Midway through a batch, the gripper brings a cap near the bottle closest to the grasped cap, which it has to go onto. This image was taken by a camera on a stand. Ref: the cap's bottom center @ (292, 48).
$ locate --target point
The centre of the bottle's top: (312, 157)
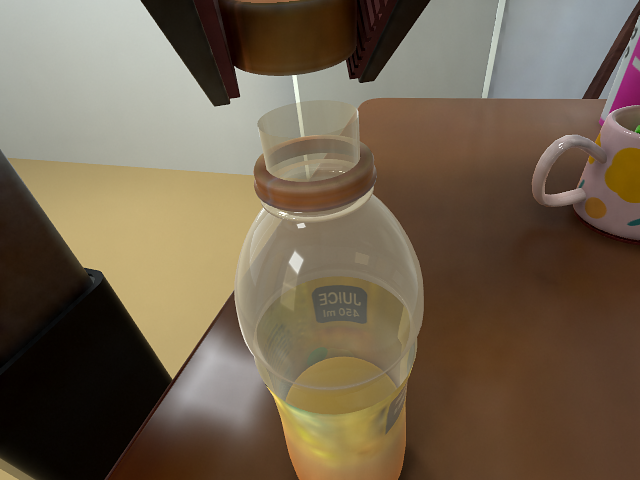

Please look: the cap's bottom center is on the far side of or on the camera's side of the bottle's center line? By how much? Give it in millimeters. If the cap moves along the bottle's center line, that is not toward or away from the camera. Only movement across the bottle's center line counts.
Far side, 9.9 mm

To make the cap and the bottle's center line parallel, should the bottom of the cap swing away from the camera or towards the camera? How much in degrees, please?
Towards, 9 degrees

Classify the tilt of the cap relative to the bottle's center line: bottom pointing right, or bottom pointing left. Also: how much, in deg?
Left, 1 degree

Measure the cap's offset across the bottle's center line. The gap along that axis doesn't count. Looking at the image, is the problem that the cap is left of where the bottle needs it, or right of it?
It's left of it.

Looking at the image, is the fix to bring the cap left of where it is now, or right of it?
The fix is to bring it right.

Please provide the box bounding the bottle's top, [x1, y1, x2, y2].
[253, 133, 373, 189]

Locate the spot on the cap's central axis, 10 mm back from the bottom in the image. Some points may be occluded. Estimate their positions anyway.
(287, 2)

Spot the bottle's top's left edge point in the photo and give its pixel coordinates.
(252, 165)

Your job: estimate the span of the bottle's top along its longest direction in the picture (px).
121 px

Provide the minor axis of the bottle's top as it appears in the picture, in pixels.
53 px

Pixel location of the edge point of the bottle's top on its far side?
(309, 134)

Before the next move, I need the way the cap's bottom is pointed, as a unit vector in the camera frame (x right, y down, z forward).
[0.06, 0.67, 0.74]

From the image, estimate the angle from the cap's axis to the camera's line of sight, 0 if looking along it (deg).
71 degrees

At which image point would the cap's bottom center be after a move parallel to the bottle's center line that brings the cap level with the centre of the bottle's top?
(304, 144)

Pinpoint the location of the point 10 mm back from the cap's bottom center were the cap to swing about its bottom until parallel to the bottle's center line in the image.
(285, 1)

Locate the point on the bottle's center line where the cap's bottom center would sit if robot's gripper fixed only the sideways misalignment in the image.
(300, 55)
